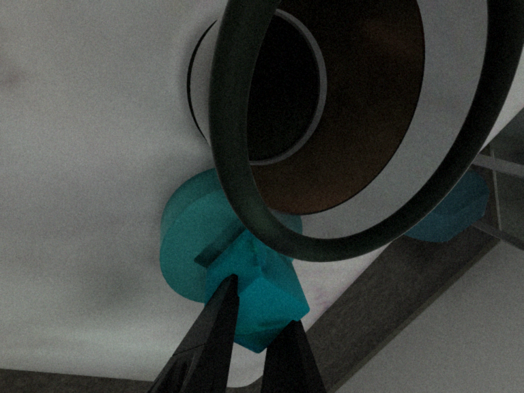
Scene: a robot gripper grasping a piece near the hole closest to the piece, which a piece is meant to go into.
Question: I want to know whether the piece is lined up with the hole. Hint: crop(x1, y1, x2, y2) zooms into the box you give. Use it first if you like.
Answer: crop(150, 160, 340, 350)
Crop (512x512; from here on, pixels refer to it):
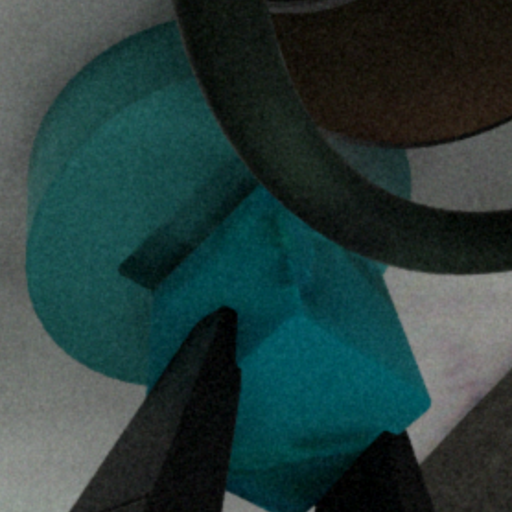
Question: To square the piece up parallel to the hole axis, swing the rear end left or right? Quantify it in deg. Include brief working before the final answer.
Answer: Leading end at (267, 275)
30 mm back along its center line: (290, 379)
If it were straight, that would be at (315, 382)
The difference has a component of 21.8 px left
At about 5.37 px/mm, that's 21.8 / 5.37 = 4.1 mm
Its rear end leans asin(4.1 / 30) = 8° that way, so its leading end points right
Final answer: right, 8°
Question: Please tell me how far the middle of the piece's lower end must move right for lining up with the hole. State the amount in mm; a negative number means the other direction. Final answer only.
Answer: -2.8
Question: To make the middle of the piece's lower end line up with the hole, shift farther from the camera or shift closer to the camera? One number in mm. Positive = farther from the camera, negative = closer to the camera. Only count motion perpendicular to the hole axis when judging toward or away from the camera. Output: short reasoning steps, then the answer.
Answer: Leading end at (267, 275), hole at (240, 246)
Gap along the axis ≈ 9.0 mm
Pushed straight in, it lands at (255, 250)
Its miss has a component of 10.6 px farther from the camera
Scale that way ≈ 3.02 px/mm
Offset = 10.6 / 3.02 = 3.5 mm
Final answer: -3.5
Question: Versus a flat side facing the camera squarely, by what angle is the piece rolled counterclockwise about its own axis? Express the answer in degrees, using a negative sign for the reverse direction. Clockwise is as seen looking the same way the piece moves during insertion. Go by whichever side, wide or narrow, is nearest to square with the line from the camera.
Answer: 34
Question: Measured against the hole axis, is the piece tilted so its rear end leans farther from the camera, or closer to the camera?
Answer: closer
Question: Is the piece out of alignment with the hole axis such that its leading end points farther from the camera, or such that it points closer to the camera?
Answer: farther
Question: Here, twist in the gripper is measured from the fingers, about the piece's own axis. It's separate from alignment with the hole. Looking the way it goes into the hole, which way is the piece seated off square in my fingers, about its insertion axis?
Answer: Clockwise
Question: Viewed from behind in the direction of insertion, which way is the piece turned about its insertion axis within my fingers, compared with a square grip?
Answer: Clockwise
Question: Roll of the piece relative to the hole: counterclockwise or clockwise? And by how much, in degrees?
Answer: counterclockwise, 3°
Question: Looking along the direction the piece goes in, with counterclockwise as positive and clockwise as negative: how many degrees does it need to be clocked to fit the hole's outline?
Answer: -3°
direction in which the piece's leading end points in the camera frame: [-0.20, -0.39, 0.90]
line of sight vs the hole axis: 43°
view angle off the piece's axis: 40°
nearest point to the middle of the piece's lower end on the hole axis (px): (251, 271)
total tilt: 10°
